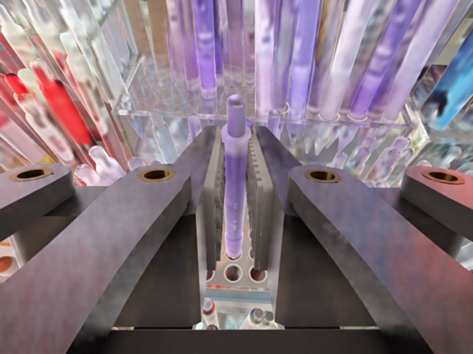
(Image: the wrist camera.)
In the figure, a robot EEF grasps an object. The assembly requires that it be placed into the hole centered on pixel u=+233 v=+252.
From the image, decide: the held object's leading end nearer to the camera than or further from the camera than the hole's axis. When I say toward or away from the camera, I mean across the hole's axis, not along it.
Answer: Nearer
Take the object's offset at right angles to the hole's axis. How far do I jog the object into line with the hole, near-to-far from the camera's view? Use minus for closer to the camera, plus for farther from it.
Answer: +5.5 mm
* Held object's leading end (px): x=233, y=257
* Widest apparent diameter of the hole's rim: 15 px
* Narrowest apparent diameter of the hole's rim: 15 px
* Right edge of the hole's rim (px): x=241, y=252
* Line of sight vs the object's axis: 18°
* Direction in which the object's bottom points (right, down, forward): [-0.02, 0.56, 0.83]
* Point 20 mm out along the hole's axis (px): x=233, y=243
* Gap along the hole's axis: 4.9 mm
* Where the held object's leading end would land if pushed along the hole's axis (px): x=233, y=259
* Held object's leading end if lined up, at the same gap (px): x=233, y=250
